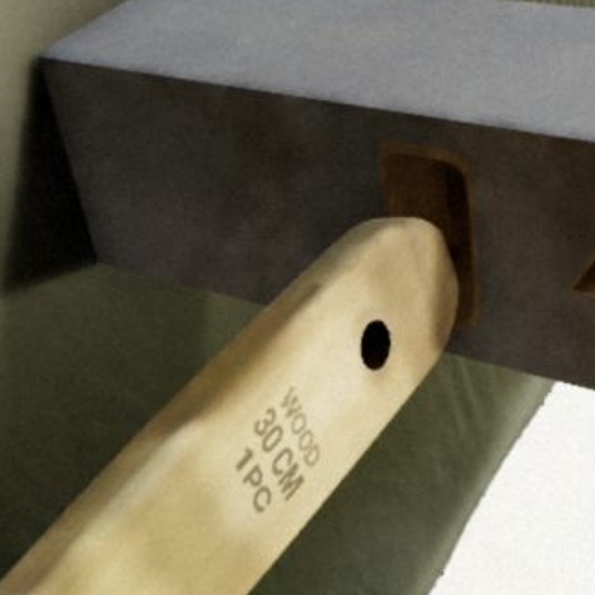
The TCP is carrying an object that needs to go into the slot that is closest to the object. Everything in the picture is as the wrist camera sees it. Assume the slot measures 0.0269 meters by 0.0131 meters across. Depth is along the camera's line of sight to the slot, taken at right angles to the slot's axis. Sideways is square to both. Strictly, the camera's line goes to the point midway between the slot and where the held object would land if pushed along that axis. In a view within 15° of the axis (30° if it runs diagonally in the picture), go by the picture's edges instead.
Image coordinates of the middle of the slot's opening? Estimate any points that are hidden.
(430, 239)
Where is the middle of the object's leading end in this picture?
(431, 254)
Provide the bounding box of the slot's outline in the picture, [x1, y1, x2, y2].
[381, 150, 476, 324]
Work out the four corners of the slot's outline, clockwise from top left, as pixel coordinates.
(381, 150), (466, 164), (476, 324), (399, 306)
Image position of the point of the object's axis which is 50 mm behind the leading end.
(229, 490)
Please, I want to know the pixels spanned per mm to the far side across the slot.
5.1
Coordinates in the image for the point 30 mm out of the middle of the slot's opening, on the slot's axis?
(322, 358)
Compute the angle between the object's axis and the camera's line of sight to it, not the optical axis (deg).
44°
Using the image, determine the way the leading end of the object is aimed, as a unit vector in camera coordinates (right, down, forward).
[0.50, -0.57, 0.65]
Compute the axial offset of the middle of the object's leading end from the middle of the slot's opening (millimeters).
5 mm
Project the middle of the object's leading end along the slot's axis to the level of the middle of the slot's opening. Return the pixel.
(447, 236)
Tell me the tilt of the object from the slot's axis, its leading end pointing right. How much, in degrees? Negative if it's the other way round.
-1
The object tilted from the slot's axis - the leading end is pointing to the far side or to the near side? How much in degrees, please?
near side, 1°
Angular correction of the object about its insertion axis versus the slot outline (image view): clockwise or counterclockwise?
clockwise
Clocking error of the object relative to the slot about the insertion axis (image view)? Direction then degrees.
CCW 13 deg
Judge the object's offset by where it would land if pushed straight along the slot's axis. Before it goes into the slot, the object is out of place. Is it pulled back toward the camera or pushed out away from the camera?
Pulled back
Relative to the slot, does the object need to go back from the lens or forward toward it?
Back from the lens, 3 mm.
